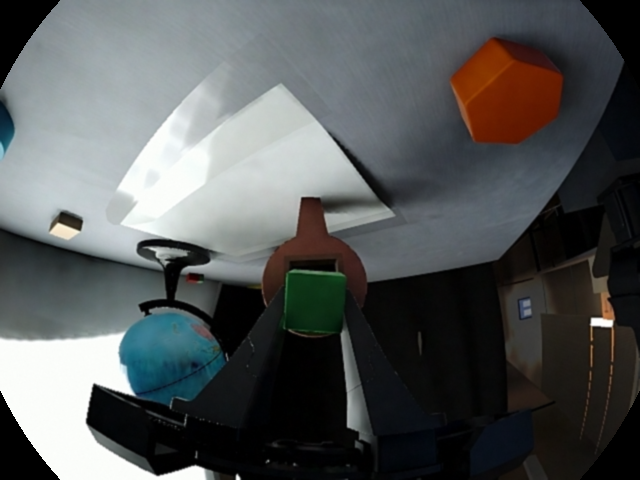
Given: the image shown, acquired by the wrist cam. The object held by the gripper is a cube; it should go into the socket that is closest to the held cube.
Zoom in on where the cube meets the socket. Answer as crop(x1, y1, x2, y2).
crop(240, 230, 380, 370)
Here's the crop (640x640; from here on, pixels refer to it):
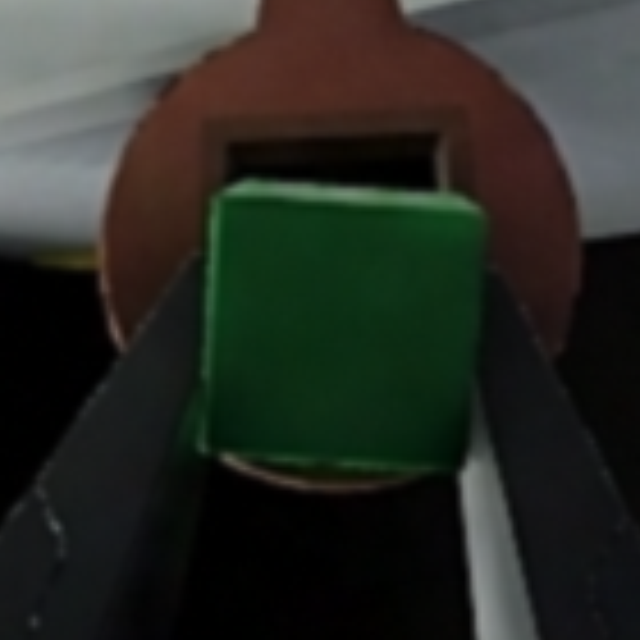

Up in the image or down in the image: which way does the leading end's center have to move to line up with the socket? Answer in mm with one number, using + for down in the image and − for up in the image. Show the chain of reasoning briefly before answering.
Leading end at (345, 296), socket at (340, 245)
Gap along the axis ≈ 7.6 mm
Pushed straight in, it lands at (345, 301)
Its miss has a component of 56.1 px down in the image
Scale that way ≈ 7.7 px/mm
Offset = 56.1 / 7.7 = 7.3 mm
=> -7.3

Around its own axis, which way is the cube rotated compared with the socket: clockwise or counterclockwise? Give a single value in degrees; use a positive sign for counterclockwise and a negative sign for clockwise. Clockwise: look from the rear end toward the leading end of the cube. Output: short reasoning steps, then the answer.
Across its leading end, its midline runs from (235, 288) to (455, 303)
Matched to the socket, that would run from (235, 300) to (456, 290)
So it's rolled about 7° clockwise
=> -7

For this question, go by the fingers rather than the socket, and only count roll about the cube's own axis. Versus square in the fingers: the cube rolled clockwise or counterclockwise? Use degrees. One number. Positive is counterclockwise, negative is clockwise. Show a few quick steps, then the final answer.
Across its leading end, its midline runs from (235, 288) to (455, 303)
Square in the fingers, that would run from (235, 289) to (456, 301)
So it's rolled about 1° clockwise
=> -1

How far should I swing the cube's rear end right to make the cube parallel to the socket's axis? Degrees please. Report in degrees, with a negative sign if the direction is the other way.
1

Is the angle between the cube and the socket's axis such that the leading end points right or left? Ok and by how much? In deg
Right, 1 degree

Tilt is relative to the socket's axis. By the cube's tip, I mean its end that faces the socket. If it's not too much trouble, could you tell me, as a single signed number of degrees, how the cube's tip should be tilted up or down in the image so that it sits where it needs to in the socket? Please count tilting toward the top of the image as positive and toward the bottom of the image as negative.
-13°

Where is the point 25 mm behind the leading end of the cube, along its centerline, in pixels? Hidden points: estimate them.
(342, 334)

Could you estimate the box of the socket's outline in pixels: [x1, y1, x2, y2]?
[224, 130, 460, 361]

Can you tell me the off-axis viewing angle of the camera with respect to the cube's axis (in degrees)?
9 degrees

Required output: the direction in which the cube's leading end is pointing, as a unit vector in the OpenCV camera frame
[0.00, 0.07, 1.00]

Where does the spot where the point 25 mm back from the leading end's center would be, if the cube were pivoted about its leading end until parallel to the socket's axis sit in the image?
(345, 275)
